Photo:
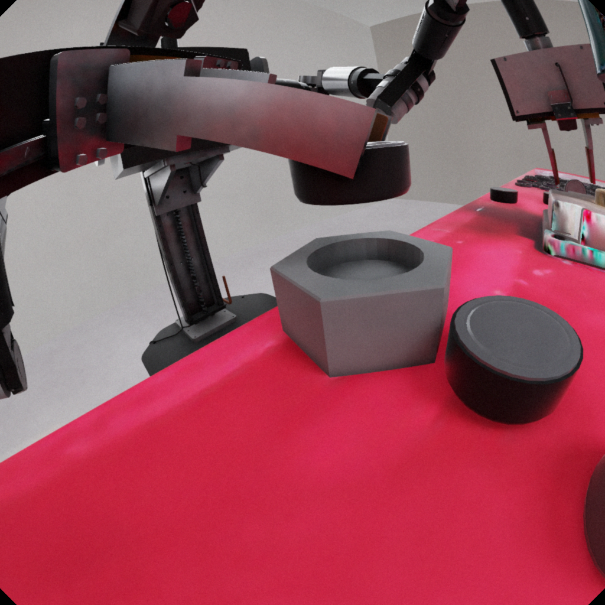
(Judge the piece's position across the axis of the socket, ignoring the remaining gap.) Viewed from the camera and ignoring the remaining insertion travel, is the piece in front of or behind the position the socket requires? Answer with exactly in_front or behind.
behind
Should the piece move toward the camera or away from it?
toward
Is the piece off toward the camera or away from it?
away
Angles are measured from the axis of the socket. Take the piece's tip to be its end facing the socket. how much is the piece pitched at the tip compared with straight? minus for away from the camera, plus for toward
-4°
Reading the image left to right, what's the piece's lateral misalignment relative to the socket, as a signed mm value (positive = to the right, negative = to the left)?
-2 mm
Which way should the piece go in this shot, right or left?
It should go right.
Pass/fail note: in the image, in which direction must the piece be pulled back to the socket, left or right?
Right
